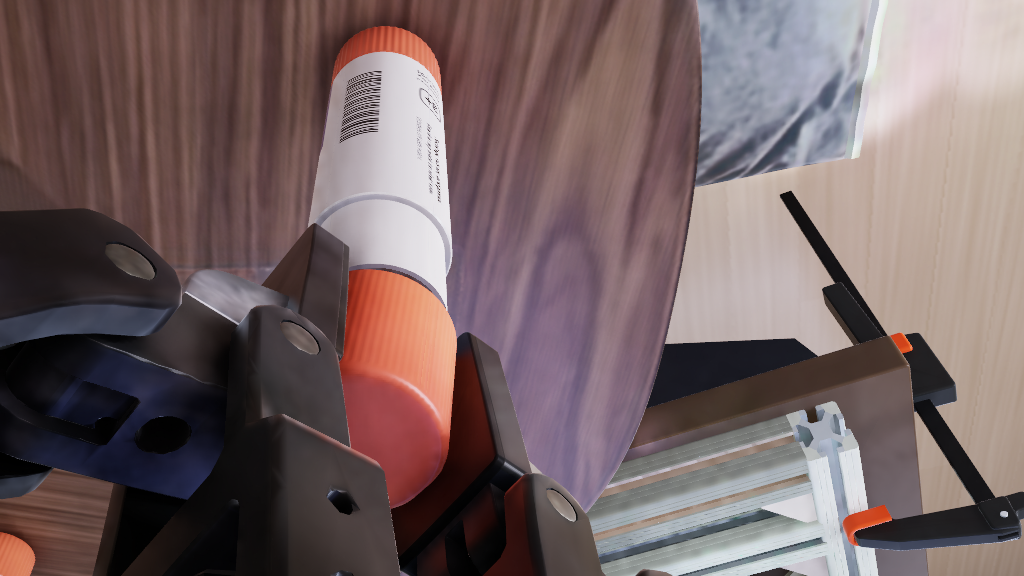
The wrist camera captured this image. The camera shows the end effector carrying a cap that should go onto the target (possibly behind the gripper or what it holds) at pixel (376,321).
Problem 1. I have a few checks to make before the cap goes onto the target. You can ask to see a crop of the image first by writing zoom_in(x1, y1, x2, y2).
zoom_in(180, 210, 530, 560)
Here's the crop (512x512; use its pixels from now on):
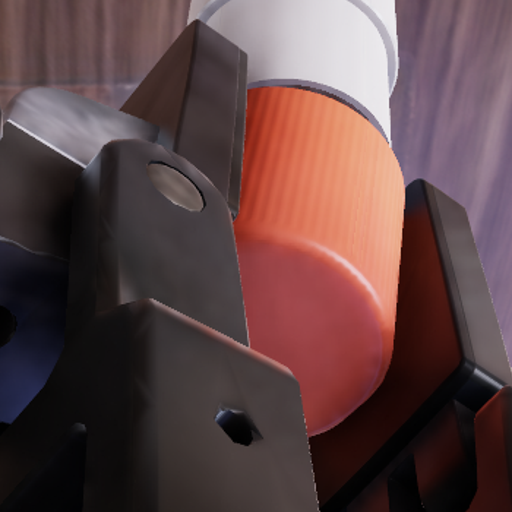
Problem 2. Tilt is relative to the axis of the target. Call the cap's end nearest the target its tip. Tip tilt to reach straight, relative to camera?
6° toward the camera.
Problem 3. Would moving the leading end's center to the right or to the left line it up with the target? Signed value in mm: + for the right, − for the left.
0
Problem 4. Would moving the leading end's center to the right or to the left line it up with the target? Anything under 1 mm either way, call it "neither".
neither
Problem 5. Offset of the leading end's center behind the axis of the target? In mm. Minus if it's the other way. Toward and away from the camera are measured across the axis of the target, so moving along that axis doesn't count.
-1
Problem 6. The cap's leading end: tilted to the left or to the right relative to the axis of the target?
Right
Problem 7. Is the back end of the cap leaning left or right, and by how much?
Left, 5°
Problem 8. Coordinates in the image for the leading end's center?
(282, 191)
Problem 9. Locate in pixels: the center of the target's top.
(286, 163)
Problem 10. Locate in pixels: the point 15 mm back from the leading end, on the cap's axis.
(264, 276)
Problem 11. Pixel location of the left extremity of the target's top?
(179, 158)
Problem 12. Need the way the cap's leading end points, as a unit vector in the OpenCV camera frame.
[-0.02, -0.51, 0.86]
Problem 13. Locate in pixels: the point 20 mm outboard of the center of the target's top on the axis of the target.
(281, 288)
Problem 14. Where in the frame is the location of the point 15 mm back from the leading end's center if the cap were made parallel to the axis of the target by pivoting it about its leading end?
(277, 288)
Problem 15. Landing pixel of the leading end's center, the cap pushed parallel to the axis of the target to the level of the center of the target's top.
(283, 159)
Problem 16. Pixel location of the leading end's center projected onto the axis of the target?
(285, 195)
